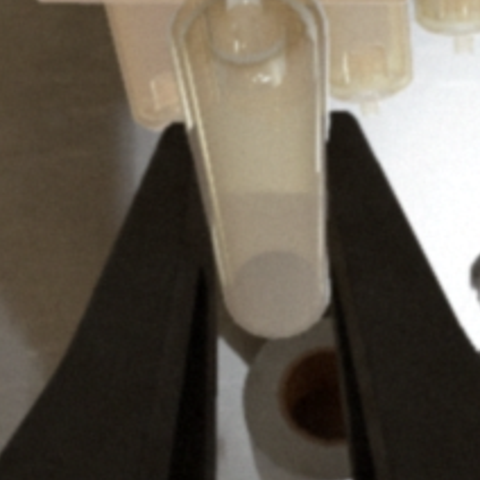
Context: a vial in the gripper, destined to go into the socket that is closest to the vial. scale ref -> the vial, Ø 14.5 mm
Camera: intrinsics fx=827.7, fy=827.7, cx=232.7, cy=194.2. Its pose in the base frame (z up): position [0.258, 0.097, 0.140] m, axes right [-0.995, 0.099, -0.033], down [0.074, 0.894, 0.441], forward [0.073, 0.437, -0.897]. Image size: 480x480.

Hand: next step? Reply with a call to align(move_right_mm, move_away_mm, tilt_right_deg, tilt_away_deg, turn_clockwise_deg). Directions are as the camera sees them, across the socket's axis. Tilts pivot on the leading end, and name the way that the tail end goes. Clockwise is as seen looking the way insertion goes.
align(6.8, -3.2, 0, 4, 0)
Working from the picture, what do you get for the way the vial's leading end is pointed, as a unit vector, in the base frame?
[0.00, 0.88, -0.48]
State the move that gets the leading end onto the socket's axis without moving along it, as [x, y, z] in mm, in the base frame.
[-6.8, 1.3, 2.9]
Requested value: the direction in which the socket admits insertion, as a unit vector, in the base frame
[0.00, 0.91, -0.41]
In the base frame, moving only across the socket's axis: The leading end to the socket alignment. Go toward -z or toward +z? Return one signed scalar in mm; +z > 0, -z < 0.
2.9
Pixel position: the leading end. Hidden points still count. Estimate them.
(276, 290)
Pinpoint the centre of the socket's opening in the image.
(331, 394)
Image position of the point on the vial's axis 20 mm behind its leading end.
(267, 208)
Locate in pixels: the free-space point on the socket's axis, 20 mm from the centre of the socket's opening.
(329, 329)
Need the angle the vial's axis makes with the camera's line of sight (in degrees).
29
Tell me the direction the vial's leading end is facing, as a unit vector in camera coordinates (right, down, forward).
[0.10, 0.57, 0.81]
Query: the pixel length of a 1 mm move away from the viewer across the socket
5.9
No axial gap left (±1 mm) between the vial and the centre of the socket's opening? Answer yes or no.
No
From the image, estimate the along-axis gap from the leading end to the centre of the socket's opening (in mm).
25.8
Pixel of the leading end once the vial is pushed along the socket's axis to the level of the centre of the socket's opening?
(286, 378)
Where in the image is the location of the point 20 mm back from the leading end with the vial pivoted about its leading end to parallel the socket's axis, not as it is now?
(266, 198)
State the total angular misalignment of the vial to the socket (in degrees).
4
